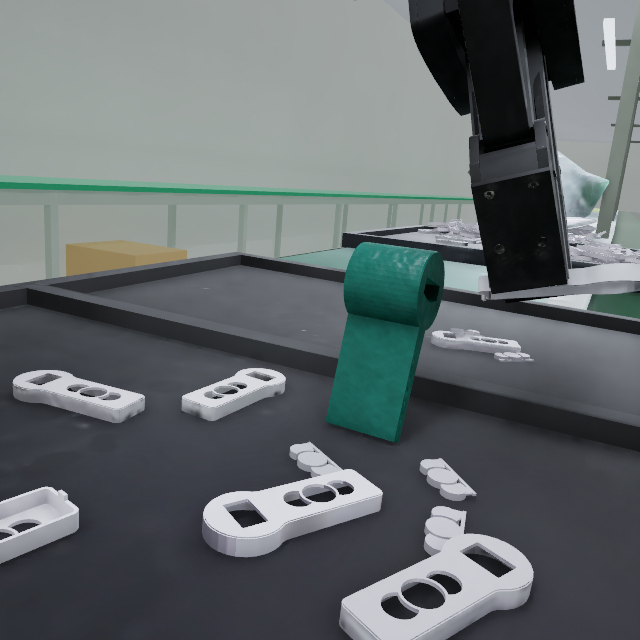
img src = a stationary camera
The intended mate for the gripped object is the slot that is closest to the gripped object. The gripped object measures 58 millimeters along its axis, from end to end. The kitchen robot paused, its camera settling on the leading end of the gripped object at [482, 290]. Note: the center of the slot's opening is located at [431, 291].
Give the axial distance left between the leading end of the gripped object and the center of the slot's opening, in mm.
21

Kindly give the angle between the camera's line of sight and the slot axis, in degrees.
73

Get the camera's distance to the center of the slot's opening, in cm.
25.0 cm

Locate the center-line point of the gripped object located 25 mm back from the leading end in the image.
[550, 286]

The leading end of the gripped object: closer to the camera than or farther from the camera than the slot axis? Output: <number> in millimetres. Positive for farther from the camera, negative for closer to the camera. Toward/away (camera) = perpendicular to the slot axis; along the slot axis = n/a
-2

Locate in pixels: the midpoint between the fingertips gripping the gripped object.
[532, 284]

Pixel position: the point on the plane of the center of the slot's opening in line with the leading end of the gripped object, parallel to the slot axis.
[431, 282]

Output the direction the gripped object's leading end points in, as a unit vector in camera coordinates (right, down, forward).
[-0.89, 0.05, 0.45]

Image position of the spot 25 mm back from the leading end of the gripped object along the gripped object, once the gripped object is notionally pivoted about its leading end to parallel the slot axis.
[548, 301]

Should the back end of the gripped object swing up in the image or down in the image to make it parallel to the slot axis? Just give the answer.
down

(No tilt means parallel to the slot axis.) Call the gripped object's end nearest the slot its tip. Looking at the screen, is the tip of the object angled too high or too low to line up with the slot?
Too low
